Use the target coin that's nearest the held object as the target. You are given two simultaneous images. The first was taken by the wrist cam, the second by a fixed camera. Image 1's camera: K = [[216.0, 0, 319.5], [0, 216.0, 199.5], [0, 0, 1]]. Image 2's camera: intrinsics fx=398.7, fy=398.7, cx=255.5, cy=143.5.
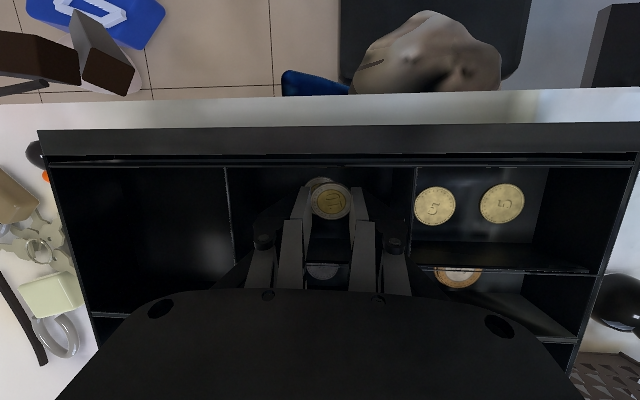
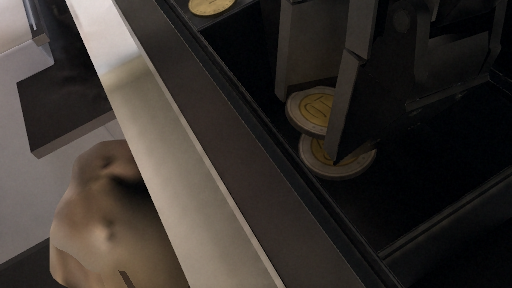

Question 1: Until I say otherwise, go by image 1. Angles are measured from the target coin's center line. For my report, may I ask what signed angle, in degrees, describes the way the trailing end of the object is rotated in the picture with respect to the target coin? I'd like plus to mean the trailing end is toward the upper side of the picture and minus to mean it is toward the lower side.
-18°

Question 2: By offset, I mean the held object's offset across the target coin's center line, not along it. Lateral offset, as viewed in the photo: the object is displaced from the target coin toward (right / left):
Right

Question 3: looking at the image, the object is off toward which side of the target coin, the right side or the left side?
the right side
